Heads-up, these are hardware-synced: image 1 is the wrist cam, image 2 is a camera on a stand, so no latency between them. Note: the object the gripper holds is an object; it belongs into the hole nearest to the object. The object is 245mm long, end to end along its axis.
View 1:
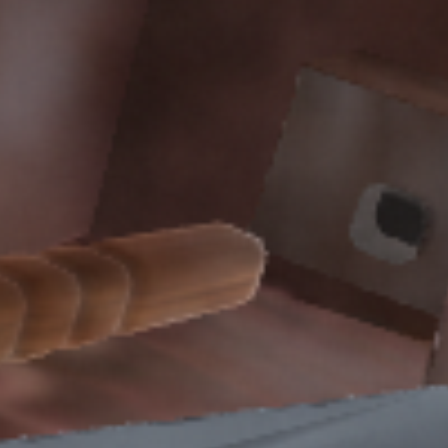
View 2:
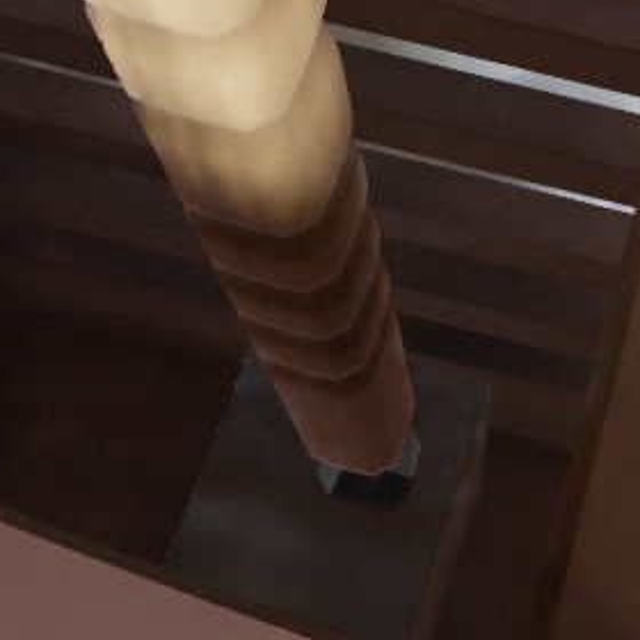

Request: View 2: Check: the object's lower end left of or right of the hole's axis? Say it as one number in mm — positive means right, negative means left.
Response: -0.7
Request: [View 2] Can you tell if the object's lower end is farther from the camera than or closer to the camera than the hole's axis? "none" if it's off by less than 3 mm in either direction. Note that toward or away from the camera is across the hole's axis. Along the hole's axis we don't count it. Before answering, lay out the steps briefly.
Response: View 2: leading end at (358, 422), hole at (369, 460)
View 1: leading end at (231, 263), hole at (389, 223)
Let g be the gap along the axis, d the offset away from view 2's camera, and s the offset to the right in view 2
s ≈ -0.7 mm
In view 2 it looks 2.6 mm out along the axis: 0.33 g + 0.94 d + 0.01 s = 2.6
In view 1 it looks 14.7 mm out along the axis: 0.23 g - 0.84 d + 0.49 s = 14.7
Solving: g = 33.1 mm, d = -8.8 mm
=> closer
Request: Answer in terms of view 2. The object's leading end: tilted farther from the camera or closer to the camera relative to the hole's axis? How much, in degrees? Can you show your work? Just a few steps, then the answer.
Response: Leading end at (358, 422)
50 mm back along its center line: (280, 197)
If it were straight, that would be at (339, 54)
The difference has a component of 133.9 px closer to the camera
At about 18.71 px/mm, that's 133.9 / 18.71 = 7.2 mm
Its back end leans asin(7.2 / 50) = 8° that way, so its leading end points farther from the camera
=> 8 deg farther
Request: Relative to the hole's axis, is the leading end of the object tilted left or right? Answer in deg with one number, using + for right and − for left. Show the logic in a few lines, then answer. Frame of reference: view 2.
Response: Leading end at (358, 422)
50 mm back along its center line: (280, 197)
If it were straight, that would be at (339, 54)
The difference has a component of 64.5 px left
At about 21.4 px/mm, that's 64.5 / 21.4 = 3.0 mm
Its back end leans asin(3.0 / 50) = 3° that way, so its leading end points right
=> +3
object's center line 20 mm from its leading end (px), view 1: (138, 282)
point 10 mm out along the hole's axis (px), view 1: (370, 236)
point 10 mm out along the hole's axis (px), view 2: (367, 418)
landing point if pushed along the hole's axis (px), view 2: (365, 560)
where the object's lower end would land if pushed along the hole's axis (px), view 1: (310, 219)
